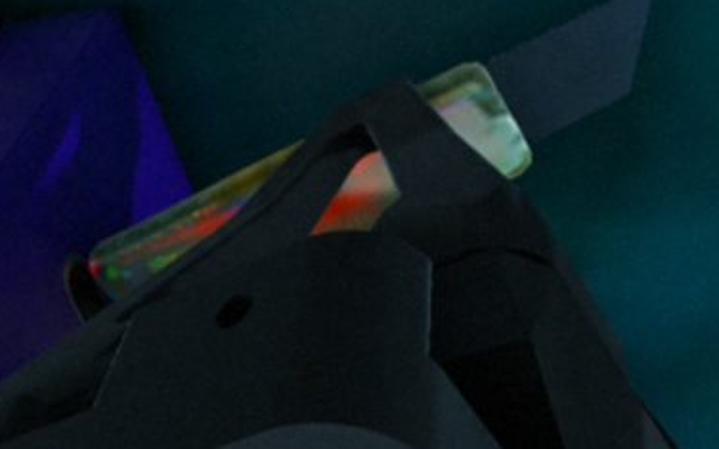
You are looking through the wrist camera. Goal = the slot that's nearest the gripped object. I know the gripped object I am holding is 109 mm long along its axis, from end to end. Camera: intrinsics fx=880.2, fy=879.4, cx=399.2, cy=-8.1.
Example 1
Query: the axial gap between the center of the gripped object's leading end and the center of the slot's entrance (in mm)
5.1

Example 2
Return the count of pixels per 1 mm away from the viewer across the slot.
2.9

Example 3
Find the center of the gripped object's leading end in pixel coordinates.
(123, 299)

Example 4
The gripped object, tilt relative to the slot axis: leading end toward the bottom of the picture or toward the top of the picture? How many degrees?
17 degrees down

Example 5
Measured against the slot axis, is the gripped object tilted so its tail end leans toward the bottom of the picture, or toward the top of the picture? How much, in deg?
17 degrees up

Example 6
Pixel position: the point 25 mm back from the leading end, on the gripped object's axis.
(244, 240)

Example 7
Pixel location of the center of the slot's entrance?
(98, 318)

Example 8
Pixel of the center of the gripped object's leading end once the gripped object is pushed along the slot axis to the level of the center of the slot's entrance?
(97, 303)

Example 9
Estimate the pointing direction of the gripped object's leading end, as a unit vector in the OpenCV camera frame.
[-0.89, 0.46, 0.10]
